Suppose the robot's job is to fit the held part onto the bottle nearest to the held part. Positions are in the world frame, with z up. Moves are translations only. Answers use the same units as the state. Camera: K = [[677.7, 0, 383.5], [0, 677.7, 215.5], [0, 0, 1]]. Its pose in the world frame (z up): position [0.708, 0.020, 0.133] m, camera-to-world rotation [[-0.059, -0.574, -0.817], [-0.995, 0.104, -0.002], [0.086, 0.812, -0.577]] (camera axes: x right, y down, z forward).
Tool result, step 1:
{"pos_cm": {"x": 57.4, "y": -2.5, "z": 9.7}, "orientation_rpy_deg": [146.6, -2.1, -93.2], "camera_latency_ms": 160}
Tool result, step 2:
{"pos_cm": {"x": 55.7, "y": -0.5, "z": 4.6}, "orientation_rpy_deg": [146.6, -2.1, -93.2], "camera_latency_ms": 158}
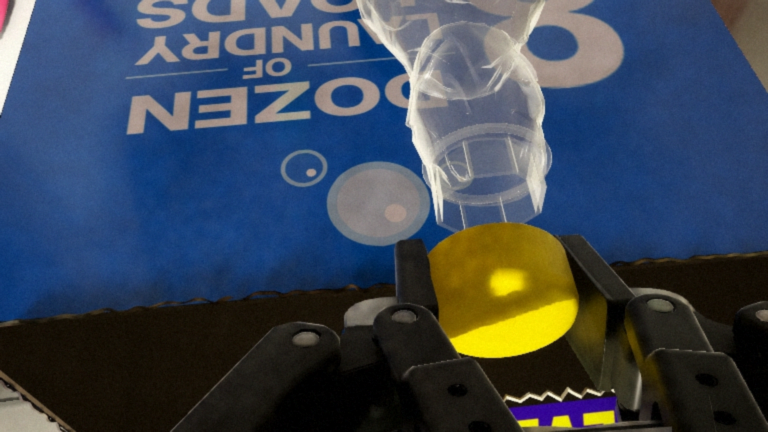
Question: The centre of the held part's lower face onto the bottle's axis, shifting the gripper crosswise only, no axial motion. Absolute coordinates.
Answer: {"x": 55.4, "y": -0.8, "z": 4.6}

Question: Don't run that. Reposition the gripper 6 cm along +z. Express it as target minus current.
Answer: {"x": 0.0, "y": 0.0, "z": 6.0}

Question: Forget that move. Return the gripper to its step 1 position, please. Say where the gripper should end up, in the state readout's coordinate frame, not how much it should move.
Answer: {"x": 57.4, "y": -2.5, "z": 9.7}
